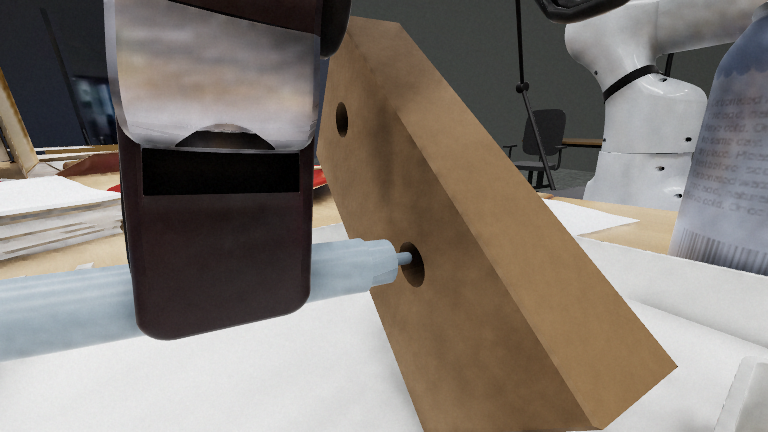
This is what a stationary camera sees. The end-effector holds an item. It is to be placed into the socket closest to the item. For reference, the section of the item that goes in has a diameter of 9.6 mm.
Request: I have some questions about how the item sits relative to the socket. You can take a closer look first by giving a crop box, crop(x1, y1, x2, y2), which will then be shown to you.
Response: crop(300, 170, 460, 330)
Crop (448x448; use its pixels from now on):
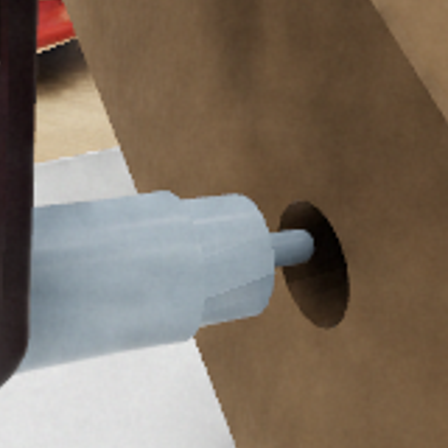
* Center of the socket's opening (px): (311,264)
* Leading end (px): (311,244)
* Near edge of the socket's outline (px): (344,256)
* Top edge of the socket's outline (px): (294,200)
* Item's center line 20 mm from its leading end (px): (79,280)
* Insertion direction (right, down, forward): [0.88, -0.16, 0.44]
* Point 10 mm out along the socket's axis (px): (204,293)
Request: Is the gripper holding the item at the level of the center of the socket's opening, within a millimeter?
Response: Yes
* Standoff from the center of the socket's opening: 0 mm
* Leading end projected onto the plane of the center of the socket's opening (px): (314,243)
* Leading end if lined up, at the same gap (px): (308,265)
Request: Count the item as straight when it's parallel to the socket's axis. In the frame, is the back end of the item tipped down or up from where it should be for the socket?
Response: up
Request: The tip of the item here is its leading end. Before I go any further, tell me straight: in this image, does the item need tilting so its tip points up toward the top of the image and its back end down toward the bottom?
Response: Yes
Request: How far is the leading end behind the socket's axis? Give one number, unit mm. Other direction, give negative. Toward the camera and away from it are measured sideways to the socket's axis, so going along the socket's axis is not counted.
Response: -1
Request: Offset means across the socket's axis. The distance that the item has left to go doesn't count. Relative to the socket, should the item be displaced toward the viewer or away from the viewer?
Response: Away from the viewer
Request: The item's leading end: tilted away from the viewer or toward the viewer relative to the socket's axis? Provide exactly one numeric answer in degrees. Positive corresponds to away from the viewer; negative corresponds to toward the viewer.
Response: +4
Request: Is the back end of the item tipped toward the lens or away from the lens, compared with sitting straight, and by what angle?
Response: Toward the lens, 4°
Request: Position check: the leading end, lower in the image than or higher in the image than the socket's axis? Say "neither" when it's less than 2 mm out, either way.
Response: neither
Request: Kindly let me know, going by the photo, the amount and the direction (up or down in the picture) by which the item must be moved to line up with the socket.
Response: Down, 2 mm
